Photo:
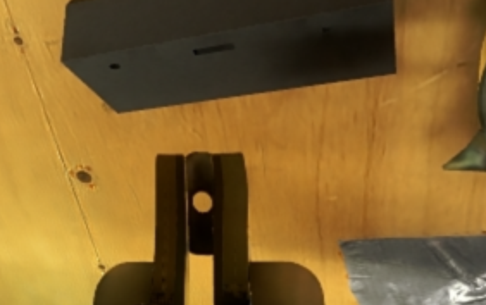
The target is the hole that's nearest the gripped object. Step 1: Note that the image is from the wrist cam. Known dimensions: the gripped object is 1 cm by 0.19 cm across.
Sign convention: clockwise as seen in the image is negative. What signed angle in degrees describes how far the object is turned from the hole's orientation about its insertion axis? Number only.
-27

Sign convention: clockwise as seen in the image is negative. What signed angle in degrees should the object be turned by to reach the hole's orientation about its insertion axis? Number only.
27

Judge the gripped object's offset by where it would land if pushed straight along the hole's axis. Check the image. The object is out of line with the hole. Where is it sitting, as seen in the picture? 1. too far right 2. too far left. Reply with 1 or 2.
2

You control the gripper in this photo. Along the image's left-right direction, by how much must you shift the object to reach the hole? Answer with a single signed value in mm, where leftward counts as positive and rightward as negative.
-3.8 mm

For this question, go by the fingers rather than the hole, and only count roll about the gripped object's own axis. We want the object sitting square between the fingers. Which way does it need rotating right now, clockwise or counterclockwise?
It needs rotating counterclockwise, by 10°.
